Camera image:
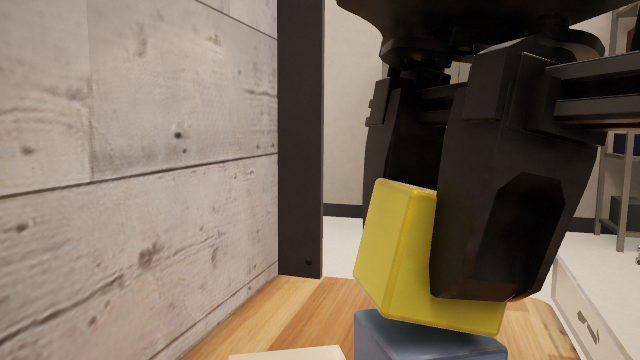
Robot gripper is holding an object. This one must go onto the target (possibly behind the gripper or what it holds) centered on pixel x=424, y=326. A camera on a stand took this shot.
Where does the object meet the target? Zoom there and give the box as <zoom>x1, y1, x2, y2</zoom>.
<zoom>280, 30, 610, 360</zoom>
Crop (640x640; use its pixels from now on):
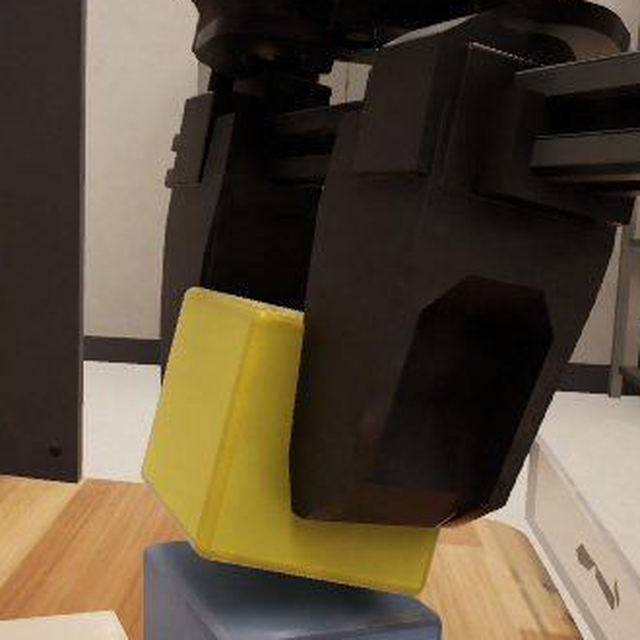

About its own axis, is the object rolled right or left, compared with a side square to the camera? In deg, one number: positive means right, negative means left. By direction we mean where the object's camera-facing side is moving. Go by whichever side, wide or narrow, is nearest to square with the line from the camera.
26

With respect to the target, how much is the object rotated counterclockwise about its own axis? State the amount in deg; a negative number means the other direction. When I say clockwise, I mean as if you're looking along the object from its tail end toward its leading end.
-5

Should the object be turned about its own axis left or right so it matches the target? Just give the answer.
Right

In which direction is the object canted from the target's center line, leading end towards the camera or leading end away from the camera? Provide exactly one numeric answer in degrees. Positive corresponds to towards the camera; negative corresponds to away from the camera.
6

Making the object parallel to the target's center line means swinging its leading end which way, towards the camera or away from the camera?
Away

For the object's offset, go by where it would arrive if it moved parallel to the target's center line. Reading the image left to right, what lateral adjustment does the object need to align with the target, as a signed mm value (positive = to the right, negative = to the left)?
+1.9 mm

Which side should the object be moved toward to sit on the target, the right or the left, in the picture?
right

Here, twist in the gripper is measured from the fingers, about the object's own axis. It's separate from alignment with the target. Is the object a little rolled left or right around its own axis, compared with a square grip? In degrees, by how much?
Left, 8°

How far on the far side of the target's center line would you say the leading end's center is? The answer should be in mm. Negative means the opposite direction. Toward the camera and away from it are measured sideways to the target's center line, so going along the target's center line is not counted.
-0.7

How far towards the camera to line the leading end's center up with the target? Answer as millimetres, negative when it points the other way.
-0.7

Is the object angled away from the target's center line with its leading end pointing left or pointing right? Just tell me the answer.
Left

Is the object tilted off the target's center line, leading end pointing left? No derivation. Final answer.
Yes

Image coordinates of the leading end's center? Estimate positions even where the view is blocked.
(266, 534)

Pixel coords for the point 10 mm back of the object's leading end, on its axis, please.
(286, 461)

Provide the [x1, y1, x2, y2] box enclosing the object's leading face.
[135, 479, 426, 602]

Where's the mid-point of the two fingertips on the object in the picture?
(300, 473)

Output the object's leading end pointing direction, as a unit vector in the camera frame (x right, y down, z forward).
[-0.24, 0.97, 0.06]

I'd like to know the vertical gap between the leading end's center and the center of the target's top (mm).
5.6 mm

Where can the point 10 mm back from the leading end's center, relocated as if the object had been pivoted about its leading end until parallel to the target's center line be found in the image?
(269, 461)

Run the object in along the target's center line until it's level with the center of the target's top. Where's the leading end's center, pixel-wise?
(265, 575)
